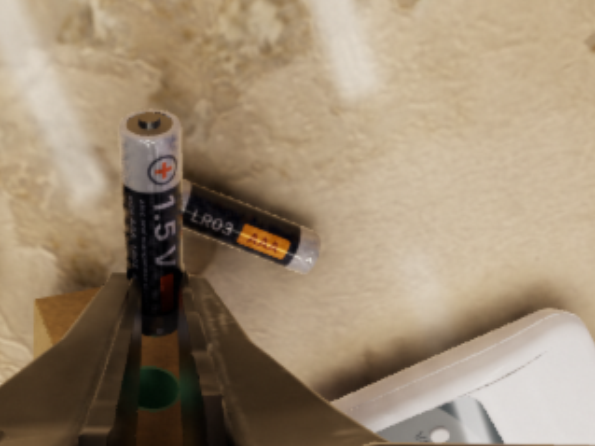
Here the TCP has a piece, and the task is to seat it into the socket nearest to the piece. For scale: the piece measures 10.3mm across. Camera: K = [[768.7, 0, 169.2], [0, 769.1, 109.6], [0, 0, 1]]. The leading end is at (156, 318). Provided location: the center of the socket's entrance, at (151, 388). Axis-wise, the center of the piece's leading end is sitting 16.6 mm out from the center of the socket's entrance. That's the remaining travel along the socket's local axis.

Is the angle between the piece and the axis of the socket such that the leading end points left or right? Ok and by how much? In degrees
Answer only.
right, 5.6 degrees
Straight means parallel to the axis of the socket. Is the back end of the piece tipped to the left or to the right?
left
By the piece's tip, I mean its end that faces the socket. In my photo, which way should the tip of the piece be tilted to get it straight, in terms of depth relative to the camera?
Toward the camera
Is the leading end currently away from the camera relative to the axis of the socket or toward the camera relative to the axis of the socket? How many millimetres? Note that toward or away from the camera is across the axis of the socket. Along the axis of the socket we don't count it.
away, 0.5 mm
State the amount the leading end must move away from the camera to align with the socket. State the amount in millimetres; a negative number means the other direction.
-0.5
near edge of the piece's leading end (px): (154, 338)
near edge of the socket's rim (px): (149, 408)
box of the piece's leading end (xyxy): [129, 298, 183, 338]
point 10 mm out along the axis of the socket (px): (155, 347)
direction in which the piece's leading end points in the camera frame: [0.02, 0.87, 0.50]
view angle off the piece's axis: 45.1 degrees
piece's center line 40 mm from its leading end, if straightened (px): (175, 126)
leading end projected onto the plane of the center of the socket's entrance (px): (149, 386)
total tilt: 9.2 degrees
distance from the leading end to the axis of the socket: 0.5 mm
